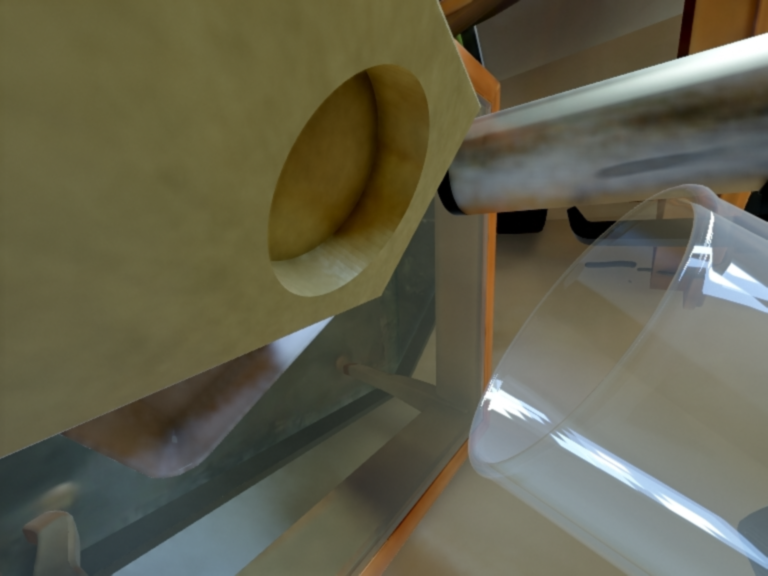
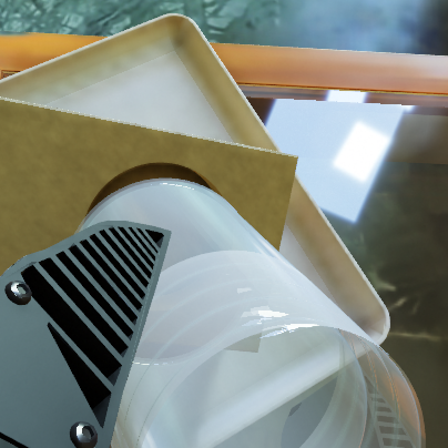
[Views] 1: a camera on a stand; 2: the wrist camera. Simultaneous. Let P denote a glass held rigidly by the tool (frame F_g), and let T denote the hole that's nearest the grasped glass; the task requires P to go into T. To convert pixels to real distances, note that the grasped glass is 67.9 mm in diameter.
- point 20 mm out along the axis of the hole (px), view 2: (166, 247)
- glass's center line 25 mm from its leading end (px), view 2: (176, 293)

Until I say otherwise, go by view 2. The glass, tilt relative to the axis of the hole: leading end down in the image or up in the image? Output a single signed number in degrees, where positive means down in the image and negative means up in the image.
0

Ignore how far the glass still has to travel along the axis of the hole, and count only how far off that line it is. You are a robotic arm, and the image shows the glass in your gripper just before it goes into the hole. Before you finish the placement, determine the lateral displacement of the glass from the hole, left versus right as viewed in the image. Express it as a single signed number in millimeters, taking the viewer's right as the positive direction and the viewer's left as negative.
-6.9 mm

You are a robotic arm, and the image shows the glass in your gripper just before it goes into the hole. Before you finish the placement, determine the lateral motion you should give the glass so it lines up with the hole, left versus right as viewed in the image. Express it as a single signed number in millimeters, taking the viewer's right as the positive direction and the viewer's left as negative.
+6.9 mm
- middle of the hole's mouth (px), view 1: (363, 202)
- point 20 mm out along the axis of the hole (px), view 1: (417, 235)
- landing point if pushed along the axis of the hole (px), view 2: (144, 238)
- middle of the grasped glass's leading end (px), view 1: (551, 328)
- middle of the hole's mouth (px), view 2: (160, 238)
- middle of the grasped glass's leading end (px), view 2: (163, 273)
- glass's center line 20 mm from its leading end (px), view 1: (645, 385)
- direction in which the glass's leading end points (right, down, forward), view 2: [-0.27, -0.15, 0.95]
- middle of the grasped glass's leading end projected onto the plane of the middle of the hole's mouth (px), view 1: (350, 203)

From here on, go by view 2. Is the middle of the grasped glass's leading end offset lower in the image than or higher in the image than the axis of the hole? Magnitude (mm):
0.4 mm higher

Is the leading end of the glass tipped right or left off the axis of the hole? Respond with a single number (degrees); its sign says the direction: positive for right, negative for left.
-1
